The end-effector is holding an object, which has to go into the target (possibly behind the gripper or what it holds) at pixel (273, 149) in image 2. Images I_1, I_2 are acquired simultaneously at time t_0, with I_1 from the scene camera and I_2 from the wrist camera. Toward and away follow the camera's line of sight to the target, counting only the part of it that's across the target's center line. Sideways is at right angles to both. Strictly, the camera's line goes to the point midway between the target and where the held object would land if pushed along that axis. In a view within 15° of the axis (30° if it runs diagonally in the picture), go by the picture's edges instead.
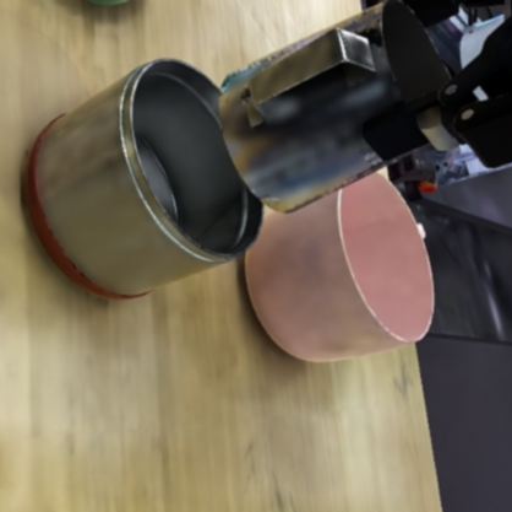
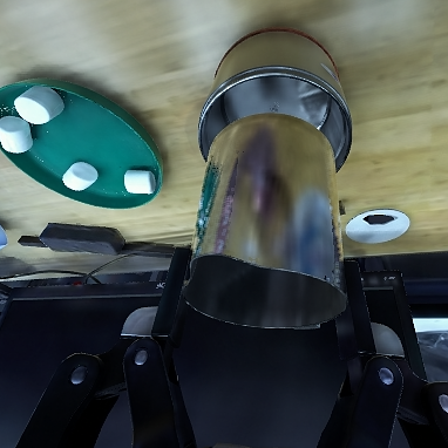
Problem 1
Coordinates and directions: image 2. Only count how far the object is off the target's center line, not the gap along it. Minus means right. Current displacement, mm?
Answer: 1.5 mm
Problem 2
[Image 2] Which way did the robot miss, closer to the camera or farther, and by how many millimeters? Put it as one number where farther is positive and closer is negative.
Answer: -10.9 mm
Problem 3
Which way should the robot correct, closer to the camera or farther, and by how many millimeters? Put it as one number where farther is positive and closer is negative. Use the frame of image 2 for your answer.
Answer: +10.9 mm
